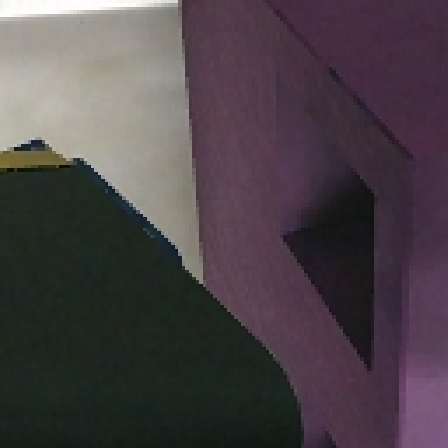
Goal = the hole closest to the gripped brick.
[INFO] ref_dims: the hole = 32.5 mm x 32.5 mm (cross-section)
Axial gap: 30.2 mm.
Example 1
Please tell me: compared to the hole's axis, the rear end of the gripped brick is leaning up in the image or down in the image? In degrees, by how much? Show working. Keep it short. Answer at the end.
Leading end at [119, 265]
10 mm back along its center line: [65, 289]
If it were straight, that would be at [55, 280]
The difference has a component of 10.9 px down in the image
At about 6.86 px/mm, that's 10.9 / 6.86 = 1.6 mm
Its rear end leans asin(1.6 / 10) = 9° that way, so its leading end points up in the image
Final answer: Down, 9°
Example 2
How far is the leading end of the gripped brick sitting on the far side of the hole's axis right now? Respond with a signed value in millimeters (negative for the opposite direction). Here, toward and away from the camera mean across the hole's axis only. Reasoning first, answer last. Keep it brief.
Leading end at [119, 265], hole at [322, 218]
Gap along the axis ≈ 30.2 mm
Pushed straight in, it lands at [311, 219]
Its miss has a component of 10.2 px farther from the camera
Scale that way ≈ 2.12 px/mm
Offset = 10.2 / 2.12 = 4.8 mm
Final answer: +4.8
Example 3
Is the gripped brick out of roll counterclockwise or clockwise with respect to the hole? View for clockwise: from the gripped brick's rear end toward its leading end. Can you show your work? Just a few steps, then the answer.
Across its leading end, its midline runs from [69, 213] to [176, 323]
Matched to the hole, that would run from [68, 221] to [177, 314]
So it's rolled about 7° clockwise
Final answer: Clockwise
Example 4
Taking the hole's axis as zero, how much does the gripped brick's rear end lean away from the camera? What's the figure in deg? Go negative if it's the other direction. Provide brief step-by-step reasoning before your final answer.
If it were straight, the gripped brick would be seen about 82° from end-on
It's seen about 61° from end-on
Its rear end leans 82 - 61 = 21° closer to the camera, so its leading end points farther from the camera
Final answer: -21
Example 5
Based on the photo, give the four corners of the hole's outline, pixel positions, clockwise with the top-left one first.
[275, 72], [375, 195], [372, 375], [281, 235]
